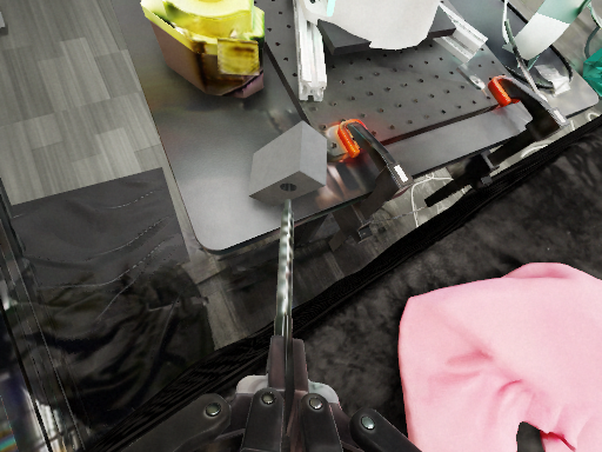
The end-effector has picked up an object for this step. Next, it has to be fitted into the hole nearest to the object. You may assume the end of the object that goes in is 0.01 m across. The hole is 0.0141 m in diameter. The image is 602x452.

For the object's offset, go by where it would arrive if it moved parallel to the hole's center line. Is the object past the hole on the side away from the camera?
Yes

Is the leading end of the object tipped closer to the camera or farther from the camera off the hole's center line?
Farther

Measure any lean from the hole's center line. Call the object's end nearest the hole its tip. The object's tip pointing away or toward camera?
away

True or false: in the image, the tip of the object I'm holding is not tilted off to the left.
False

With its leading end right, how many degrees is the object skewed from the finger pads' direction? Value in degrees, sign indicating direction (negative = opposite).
-4

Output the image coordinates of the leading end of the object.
(288, 201)

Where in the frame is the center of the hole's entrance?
(288, 187)

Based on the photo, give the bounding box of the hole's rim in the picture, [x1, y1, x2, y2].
[279, 183, 297, 191]

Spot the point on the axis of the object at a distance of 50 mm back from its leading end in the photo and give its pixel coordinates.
(285, 254)

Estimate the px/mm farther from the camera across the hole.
0.6

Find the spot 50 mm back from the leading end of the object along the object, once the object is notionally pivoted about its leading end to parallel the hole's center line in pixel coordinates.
(283, 260)

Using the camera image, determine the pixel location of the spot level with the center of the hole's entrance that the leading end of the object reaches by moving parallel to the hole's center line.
(288, 189)
